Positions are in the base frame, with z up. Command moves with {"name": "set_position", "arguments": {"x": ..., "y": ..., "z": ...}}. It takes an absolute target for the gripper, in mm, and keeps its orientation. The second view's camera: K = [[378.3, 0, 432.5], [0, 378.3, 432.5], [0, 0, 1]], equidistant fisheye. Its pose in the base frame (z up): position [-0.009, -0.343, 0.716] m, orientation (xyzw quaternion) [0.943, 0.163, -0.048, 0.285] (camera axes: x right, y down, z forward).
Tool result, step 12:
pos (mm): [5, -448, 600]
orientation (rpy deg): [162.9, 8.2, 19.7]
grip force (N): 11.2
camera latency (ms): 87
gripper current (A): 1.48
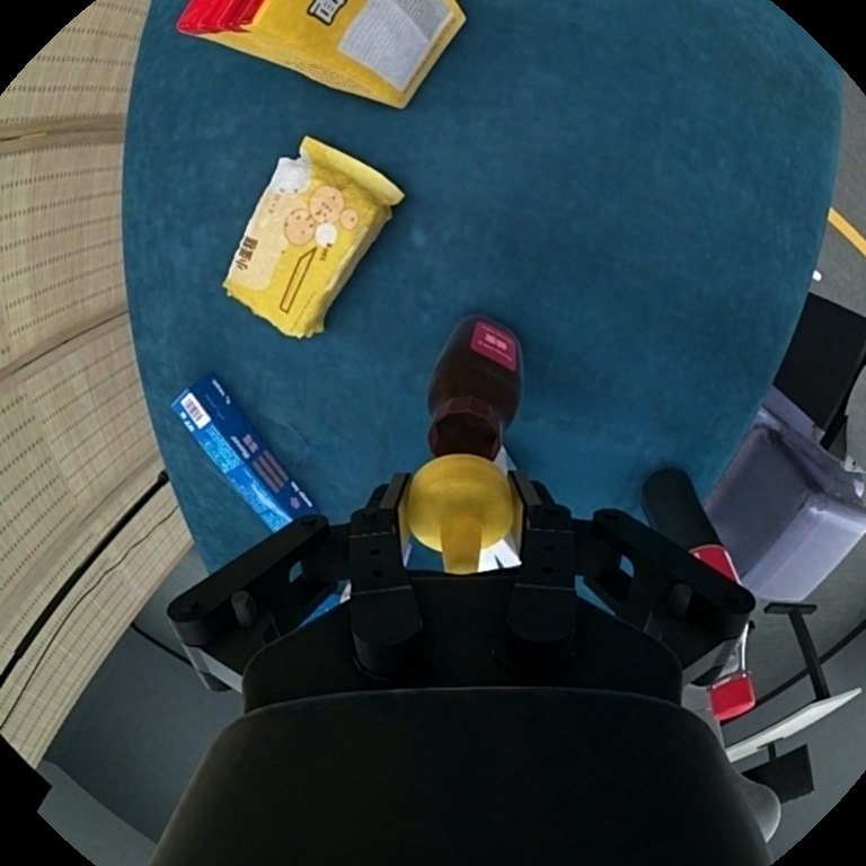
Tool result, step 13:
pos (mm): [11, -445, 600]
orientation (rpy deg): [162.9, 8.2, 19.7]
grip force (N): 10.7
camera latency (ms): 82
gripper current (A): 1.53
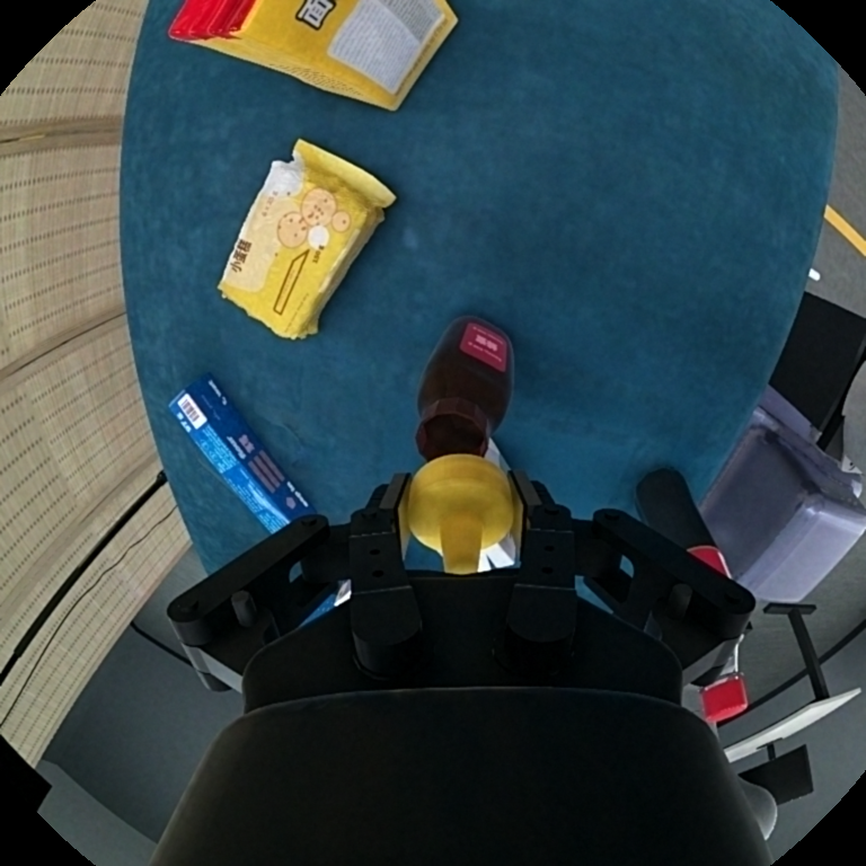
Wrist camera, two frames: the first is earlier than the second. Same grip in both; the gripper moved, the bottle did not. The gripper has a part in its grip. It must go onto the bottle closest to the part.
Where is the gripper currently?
[11, -445, 600]

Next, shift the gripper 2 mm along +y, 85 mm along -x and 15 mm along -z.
{"name": "set_position", "arguments": {"x": -74, "y": -443, "z": 585}}
